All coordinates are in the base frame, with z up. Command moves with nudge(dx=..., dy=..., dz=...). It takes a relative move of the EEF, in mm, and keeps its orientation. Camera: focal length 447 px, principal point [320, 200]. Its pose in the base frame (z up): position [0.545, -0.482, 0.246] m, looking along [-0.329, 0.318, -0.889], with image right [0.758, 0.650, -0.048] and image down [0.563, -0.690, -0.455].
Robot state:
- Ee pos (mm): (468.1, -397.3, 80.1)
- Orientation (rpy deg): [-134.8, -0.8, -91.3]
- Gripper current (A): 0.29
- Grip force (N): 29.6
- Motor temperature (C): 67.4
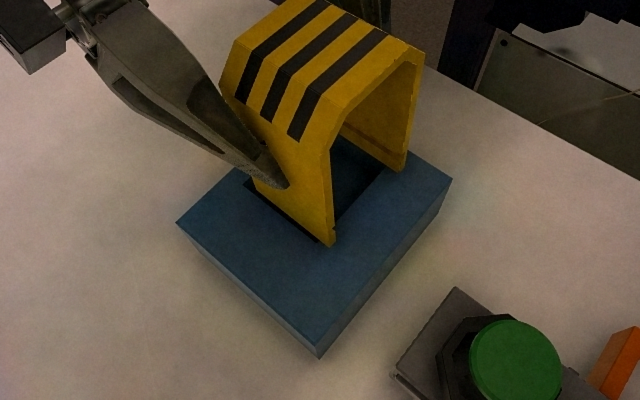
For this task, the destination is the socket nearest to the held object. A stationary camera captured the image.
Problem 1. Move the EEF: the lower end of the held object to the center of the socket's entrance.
nudge(dx=-8.9, dy=-0.6, dz=-2.9)
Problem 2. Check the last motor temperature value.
67.4 C
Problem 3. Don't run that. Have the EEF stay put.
nudge(dx=0.0, dy=0.0, dz=0.0)
